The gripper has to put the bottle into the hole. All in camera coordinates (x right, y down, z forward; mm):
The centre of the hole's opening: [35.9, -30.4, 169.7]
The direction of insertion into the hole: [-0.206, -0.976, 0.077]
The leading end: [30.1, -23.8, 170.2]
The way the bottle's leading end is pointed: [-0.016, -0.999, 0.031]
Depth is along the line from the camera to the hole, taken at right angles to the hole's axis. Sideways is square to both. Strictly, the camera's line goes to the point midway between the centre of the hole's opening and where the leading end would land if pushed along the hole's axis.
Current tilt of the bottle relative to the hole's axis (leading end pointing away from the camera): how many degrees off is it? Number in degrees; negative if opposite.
-0.1
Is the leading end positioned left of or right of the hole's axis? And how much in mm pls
Left, 7.0 mm
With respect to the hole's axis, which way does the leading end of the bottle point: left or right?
Right
